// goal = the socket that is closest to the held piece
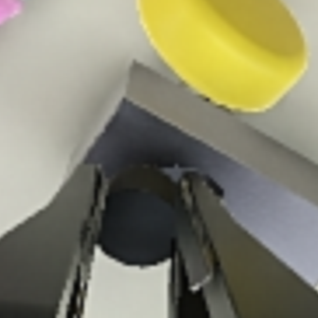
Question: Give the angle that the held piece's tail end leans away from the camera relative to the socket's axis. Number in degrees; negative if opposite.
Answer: 0

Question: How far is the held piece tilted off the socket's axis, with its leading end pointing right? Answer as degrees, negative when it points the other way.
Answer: 1
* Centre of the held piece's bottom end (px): (144, 194)
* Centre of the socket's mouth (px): (181, 202)
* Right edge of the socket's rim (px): (225, 210)
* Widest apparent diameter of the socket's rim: 86 px
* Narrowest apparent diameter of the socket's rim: 70 px
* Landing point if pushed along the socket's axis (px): (145, 186)
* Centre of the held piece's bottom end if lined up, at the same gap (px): (180, 210)
